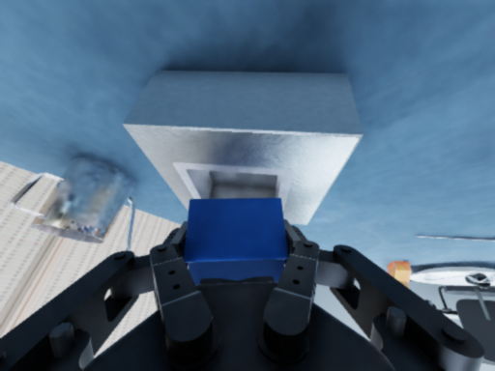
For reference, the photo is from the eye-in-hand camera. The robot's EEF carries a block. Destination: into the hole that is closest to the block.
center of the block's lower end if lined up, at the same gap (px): (235, 205)
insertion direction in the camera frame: [0.11, -0.85, 0.51]
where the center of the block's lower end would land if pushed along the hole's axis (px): (237, 202)
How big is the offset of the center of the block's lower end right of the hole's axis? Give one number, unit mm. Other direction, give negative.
+1.4
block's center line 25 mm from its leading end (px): (236, 243)
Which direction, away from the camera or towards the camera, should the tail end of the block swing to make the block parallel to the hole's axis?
towards
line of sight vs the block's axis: 72°
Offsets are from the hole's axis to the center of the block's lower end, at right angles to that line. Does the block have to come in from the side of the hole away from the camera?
Yes
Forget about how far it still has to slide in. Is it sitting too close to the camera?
No
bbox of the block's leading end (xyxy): [188, 197, 281, 223]
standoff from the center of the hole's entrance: 9.0 mm
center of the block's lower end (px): (236, 212)
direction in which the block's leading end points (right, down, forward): [-0.04, -0.90, 0.43]
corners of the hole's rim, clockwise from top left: (185, 168), (282, 175), (274, 214), (206, 208)
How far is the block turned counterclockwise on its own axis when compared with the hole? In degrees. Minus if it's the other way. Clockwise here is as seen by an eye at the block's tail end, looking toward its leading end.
-6
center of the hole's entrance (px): (236, 195)
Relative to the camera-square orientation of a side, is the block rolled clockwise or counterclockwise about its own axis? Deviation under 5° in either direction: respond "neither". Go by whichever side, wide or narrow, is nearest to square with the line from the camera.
neither
